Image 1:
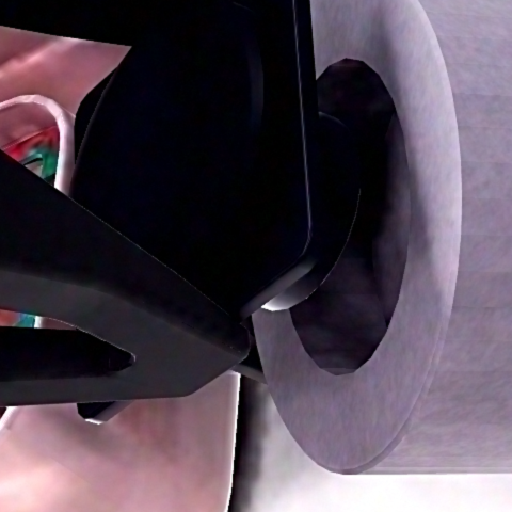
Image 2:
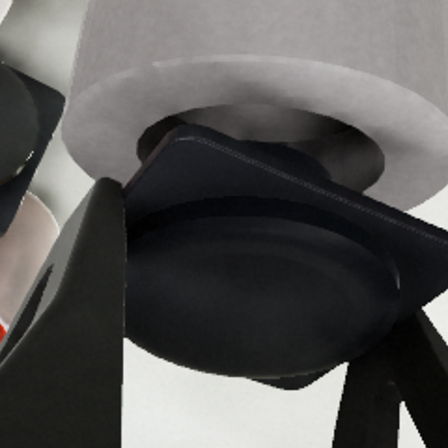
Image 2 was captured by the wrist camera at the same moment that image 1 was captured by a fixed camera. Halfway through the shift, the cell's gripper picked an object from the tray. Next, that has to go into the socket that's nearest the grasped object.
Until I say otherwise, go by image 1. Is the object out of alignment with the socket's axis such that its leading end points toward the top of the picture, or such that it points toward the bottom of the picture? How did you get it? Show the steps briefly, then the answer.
Leading end at [301, 213]
20 mm back along its center line: [181, 171]
If it were straight, that would be at [164, 208]
The difference has a component of 37.7 px toward the top of the picture
At about 7.49 px/mm, that's 37.7 / 7.49 = 5.0 mm
Its tail end leans asin(5.0 / 20) = 14° that way, so its leading end points toward the bottom of the picture
=> Down
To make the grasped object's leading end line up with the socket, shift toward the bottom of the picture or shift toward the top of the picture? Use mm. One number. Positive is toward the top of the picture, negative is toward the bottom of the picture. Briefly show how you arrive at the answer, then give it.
Leading end at [301, 213], socket at [341, 216]
Gap along the axis ≈ 5.8 mm
Pushed straight in, it lands at [340, 215]
Its miss has a component of 1.1 px toward the top of the picture
Scale that way ≈ 7.25 px/mm
Offset = 1.1 / 7.25 = 0.2 mm
=> -0.2
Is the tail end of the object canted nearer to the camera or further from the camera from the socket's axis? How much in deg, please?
Nearer, 10°
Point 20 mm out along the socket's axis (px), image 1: [205, 211]
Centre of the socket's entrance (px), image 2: [260, 163]
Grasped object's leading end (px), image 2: [256, 193]
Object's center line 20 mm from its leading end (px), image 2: [249, 289]
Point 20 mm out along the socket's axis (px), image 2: [251, 271]
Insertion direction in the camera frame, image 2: [0.12, -0.83, 0.55]
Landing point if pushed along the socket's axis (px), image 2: [258, 163]
